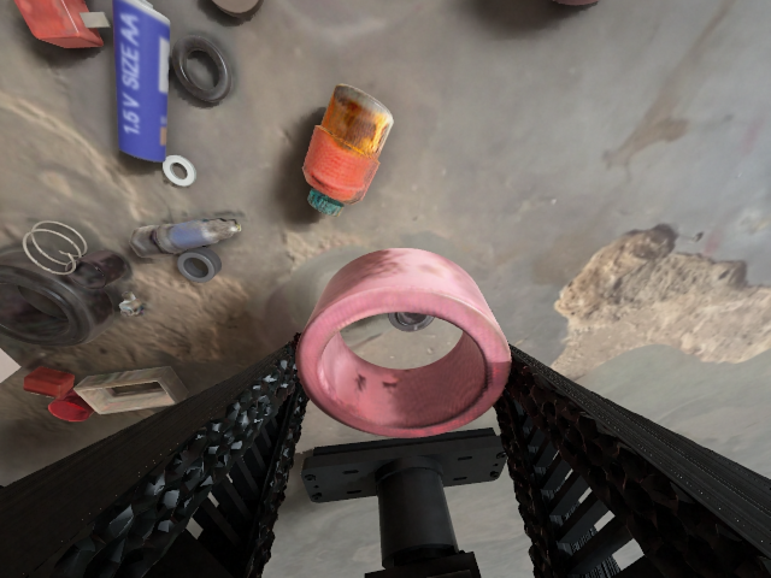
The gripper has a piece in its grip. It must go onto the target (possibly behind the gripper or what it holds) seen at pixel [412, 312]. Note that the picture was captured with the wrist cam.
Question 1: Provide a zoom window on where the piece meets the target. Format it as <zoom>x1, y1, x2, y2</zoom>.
<zoom>280, 140, 550, 410</zoom>
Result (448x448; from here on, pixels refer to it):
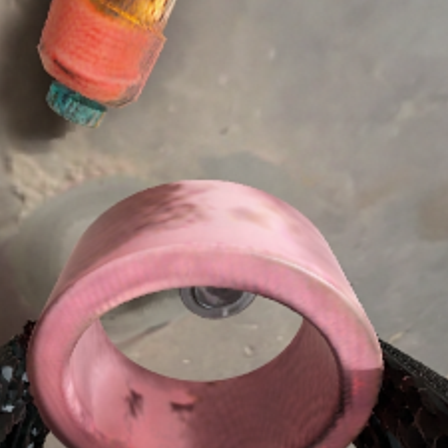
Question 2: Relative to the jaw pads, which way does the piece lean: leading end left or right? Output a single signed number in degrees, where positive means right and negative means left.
0
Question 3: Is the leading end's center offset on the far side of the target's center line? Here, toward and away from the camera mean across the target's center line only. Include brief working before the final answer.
Leading end at [199, 306], target at [220, 287]
Gap along the axis ≈ 27.5 mm
Pushed straight on, it lands at [186, 252]
Its miss has a component of 42.8 px towards the camera
Scale that way ≈ 2.56 px/mm
Offset = 42.8 / 2.56 = 16.7 mm
Answer: no
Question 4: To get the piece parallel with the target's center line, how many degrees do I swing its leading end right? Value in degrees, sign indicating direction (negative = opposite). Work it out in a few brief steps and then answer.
Leading end at [199, 306]
20 mm back along its center line: [200, 364]
If it were straight, that would be at [213, 363]
The difference has a component of 12.7 px left
At about 4.6 px/mm, that's 12.7 / 4.6 = 2.8 mm
Its rear end leans asin(2.8 / 20) = 8° that way, so its leading end points right
Answer: -8
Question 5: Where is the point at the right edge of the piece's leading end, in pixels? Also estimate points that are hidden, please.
[339, 280]
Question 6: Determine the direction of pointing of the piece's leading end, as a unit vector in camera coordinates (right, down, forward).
[0.04, -0.51, 0.86]
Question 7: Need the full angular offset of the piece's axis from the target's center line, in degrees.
8
